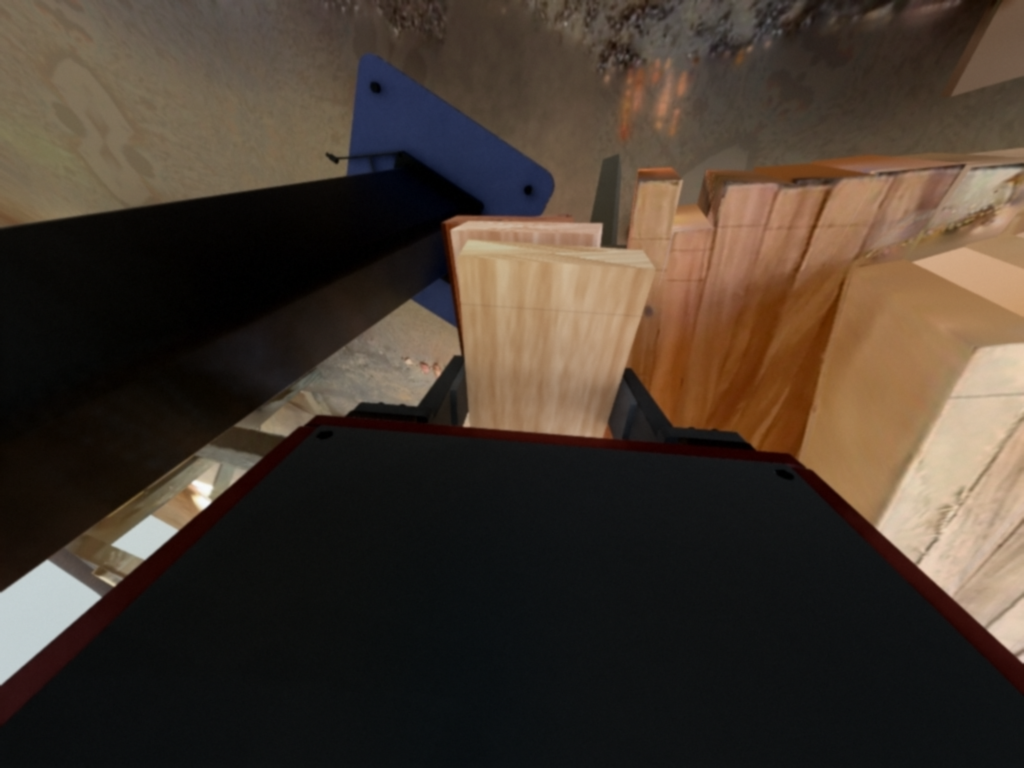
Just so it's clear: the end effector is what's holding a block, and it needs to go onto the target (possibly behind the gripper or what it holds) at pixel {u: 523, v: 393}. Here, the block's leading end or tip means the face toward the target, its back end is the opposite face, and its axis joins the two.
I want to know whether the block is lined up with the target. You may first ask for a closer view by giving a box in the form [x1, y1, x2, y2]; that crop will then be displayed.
[370, 160, 880, 670]
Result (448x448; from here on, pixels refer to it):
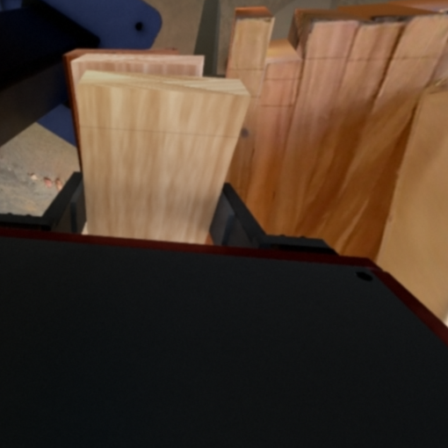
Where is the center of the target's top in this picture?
(135, 204)
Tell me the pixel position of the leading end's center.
(145, 220)
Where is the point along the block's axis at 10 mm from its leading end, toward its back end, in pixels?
(145, 230)
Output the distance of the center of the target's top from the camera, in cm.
21.9 cm
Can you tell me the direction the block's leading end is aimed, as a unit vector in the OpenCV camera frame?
[0.08, -0.64, 0.77]
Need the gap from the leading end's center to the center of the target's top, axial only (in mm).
15.2
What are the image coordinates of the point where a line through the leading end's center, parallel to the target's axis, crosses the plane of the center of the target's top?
(150, 207)
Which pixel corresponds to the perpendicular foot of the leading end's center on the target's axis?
(129, 217)
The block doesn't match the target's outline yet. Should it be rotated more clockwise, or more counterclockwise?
It should be rotated more counterclockwise.
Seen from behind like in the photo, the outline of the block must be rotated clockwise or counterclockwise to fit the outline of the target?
counterclockwise
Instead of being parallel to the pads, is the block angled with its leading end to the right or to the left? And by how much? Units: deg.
0 degrees
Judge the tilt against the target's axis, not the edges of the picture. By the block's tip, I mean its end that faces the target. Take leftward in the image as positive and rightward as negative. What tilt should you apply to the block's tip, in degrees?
-13°
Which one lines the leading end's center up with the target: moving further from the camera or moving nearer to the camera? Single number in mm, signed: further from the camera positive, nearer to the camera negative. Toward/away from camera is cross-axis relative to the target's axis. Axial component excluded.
3.7
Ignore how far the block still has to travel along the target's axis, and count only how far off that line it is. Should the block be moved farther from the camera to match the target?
Yes
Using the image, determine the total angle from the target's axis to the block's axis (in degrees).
13
